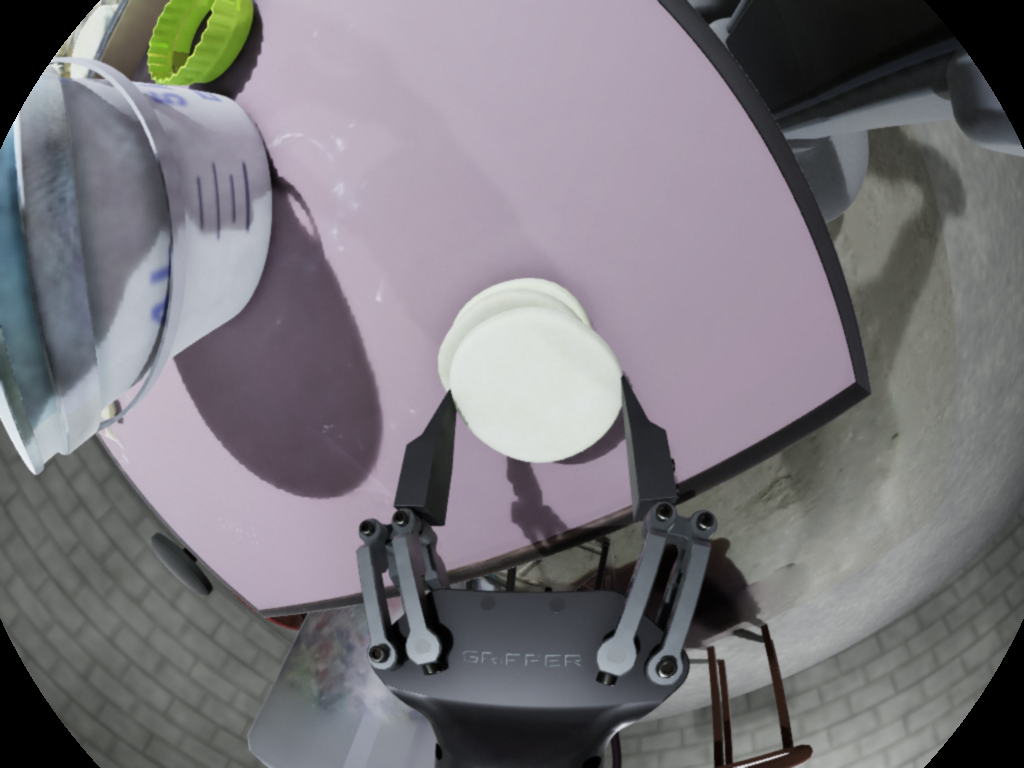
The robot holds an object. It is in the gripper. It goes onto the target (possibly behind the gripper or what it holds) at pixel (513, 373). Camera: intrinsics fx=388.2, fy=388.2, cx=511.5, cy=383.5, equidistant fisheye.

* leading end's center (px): [536, 386]
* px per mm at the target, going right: 2.2
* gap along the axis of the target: 8.6 mm
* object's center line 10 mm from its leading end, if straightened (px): [534, 397]
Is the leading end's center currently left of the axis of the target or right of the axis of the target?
right
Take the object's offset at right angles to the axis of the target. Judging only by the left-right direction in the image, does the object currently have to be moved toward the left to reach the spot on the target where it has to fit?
Yes
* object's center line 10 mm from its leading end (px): [535, 398]
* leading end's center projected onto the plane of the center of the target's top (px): [538, 377]
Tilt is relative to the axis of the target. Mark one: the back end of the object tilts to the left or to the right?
right
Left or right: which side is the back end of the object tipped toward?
Right
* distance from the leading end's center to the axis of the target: 11.7 mm
